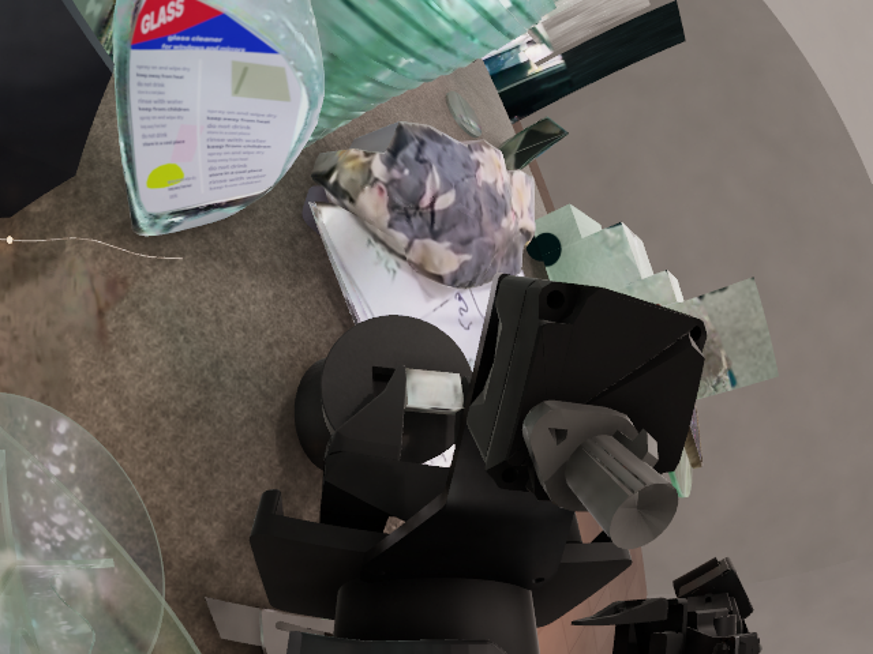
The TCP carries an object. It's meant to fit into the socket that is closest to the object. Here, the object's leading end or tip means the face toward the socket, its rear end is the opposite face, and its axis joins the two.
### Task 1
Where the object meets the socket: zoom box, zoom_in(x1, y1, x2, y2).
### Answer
zoom_in(350, 310, 550, 510)
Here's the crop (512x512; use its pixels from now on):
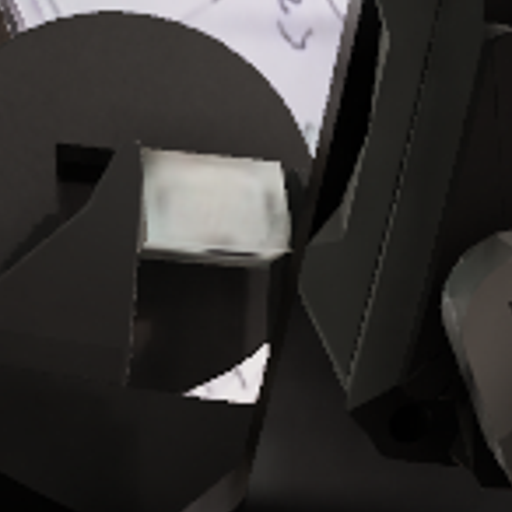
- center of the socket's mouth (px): (126,193)
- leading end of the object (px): (198,221)
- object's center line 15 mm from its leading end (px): (214,203)
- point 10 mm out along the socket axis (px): (134,178)
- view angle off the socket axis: 18°
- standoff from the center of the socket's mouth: 7 mm
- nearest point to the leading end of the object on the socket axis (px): (132,183)
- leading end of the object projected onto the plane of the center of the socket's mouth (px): (190,231)
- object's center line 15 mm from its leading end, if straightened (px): (217,199)
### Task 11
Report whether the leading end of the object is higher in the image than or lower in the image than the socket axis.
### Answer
lower
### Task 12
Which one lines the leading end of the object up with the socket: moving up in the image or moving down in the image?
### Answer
up
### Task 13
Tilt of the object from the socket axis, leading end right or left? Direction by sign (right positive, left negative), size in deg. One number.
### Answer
+1
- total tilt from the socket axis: 3°
